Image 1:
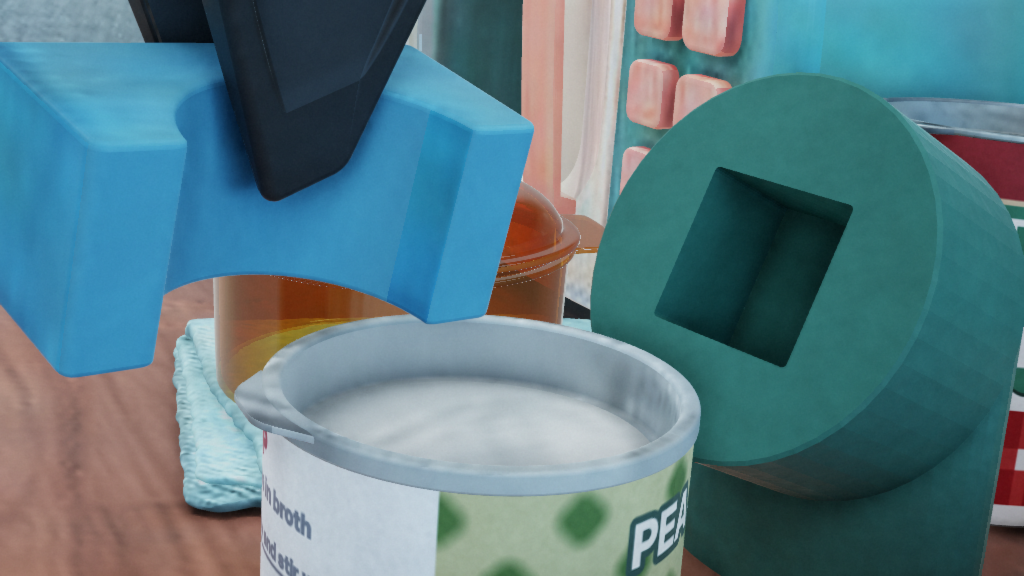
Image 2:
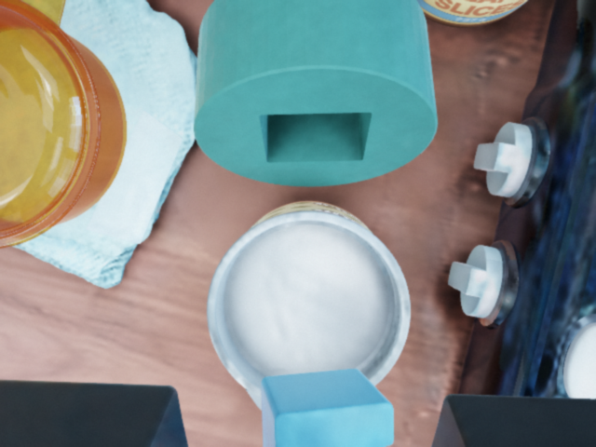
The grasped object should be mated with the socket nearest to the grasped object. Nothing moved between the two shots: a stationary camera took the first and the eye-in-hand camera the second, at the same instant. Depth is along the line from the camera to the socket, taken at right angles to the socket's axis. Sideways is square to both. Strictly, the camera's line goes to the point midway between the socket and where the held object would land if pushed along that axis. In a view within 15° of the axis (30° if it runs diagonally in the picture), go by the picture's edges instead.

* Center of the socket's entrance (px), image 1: (749, 262)
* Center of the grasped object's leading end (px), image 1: (449, 177)
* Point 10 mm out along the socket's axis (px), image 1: (717, 245)
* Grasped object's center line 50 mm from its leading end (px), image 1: (120, 200)
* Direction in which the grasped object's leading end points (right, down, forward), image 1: [0.76, -0.10, 0.65]
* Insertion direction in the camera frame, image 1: [0.66, 0.28, 0.70]
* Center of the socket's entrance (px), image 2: (315, 139)
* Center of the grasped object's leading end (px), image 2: (322, 388)
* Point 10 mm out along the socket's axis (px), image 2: (315, 170)
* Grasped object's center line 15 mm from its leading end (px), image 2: (323, 442)
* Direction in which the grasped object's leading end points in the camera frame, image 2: [-0.03, -1.00, -0.06]
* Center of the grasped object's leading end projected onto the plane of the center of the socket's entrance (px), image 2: (316, 154)
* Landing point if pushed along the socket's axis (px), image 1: (728, 314)
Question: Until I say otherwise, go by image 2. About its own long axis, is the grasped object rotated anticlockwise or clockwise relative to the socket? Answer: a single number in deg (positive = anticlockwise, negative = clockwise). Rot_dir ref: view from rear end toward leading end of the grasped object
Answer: -12
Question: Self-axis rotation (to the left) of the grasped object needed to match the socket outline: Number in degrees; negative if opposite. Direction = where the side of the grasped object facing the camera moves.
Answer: +12
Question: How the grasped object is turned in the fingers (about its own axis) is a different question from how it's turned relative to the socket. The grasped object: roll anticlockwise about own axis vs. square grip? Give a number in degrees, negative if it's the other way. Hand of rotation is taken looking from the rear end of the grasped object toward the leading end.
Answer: -12
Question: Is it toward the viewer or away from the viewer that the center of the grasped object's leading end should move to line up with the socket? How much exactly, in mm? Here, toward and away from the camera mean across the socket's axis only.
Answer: Toward, 10 mm
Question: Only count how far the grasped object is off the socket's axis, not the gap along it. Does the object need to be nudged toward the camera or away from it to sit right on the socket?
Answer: Toward it
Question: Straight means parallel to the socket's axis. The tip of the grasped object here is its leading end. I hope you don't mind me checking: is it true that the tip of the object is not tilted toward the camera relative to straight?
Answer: No
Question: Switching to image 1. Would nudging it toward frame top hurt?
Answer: No
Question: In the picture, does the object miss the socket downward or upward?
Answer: It misses downward in the picture.
